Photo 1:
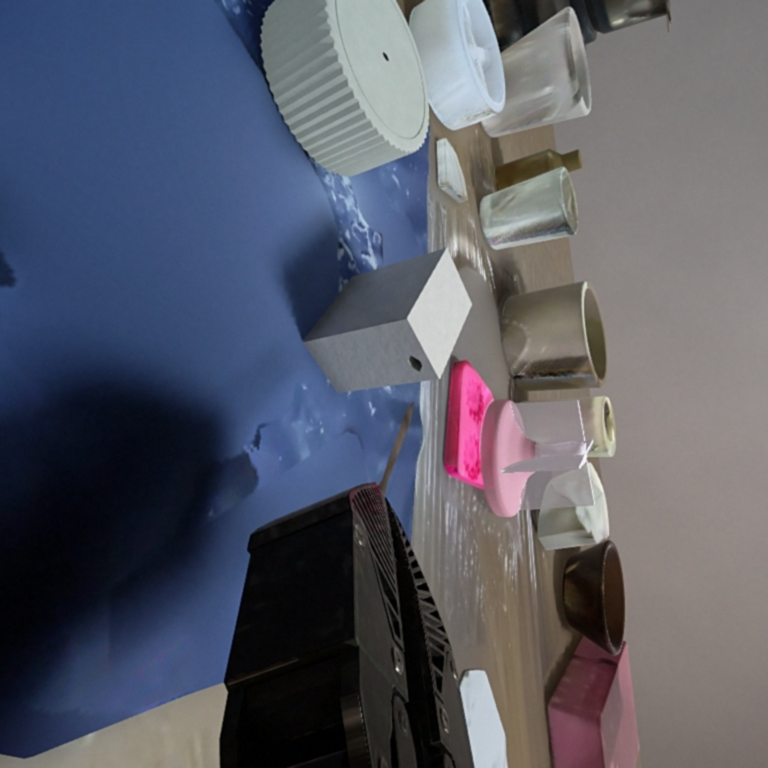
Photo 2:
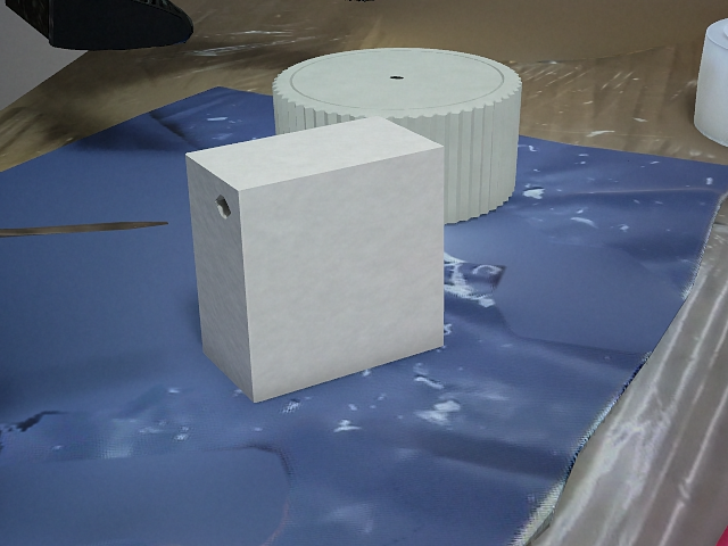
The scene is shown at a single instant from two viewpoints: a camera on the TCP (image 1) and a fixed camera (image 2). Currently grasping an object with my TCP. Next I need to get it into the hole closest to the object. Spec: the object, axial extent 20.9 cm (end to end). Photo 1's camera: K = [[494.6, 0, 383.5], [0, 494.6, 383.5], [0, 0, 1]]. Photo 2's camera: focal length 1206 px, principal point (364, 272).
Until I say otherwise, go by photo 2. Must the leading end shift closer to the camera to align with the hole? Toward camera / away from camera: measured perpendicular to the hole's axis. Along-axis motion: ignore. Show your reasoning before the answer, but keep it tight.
Photo 2: leading end at (167, 222), hole at (223, 206)
Photo 1: leading end at (413, 402), hole at (415, 363)
Let g be the gap along the axis, d the offset away from photo 2's camera, and s the offset downward in photo 2
s ≈ 0.9 mm
In photo 2 it looks 13.3 mm out along the axis: 0.93 g + 0.36 d = 13.3
In photo 1 it looks 6.4 mm across the axis (right is positive): -0.93 d - 0.38 s = 6.4
Solving: g = 17.1 mm, d = -7.2 mm
=> no
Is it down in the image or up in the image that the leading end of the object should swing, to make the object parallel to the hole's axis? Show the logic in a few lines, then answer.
Leading end at (167, 222)
30 mm back along its center line: (36, 231)
If it were straight, that would be at (40, 251)
The difference has a component of 20.2 px up in the image
At about 4.56 px/mm, that's 20.2 / 4.56 = 4.4 mm
Its rear end leans asin(4.4 / 30) = 8° that way, so its leading end points down in the image
=> up
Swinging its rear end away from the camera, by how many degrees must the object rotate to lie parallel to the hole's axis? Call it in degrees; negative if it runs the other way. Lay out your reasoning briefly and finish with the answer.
If it were straight, the object would be seen about 72° from end-on
It's seen about 72° from end-on
Its rear end leans 72 - 72 = 0°
=> 0
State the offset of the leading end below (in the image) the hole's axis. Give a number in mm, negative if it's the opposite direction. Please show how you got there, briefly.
Leading end at (167, 222), hole at (223, 206)
Gap along the axis ≈ 17.0 mm
Pushed straight in, it lands at (234, 208)
Its miss has a component of 3.6 px down in the image
Scale that way ≈ 4.17 px/mm
Offset = 3.6 / 4.17 = 0.9 mm
=> +0.9
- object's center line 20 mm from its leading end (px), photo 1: (401, 435)
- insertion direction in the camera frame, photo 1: [0.36, -0.67, 0.66]
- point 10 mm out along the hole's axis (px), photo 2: (184, 215)
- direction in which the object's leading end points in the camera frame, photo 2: [0.89, -0.08, 0.45]
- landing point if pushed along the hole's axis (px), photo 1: (425, 375)
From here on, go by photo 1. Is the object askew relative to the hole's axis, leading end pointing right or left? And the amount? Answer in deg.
3 deg left
